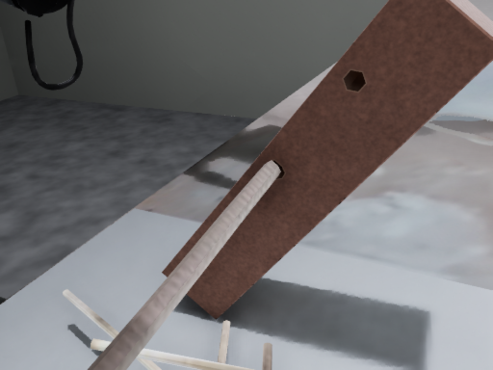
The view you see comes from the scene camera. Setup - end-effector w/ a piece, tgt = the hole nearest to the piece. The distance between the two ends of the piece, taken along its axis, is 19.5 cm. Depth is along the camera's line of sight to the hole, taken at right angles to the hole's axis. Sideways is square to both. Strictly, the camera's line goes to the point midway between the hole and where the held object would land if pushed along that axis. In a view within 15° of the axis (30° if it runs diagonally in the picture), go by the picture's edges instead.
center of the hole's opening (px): [274, 171]
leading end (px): [271, 170]
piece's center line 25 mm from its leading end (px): [245, 201]
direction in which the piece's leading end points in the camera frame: [0.38, -0.42, 0.82]
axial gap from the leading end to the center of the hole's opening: 5.2 mm
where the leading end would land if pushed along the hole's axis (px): [276, 164]
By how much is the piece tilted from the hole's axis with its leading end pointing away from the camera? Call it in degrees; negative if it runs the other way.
0
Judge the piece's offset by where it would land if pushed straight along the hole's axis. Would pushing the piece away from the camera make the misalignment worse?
No
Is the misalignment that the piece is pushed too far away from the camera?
No
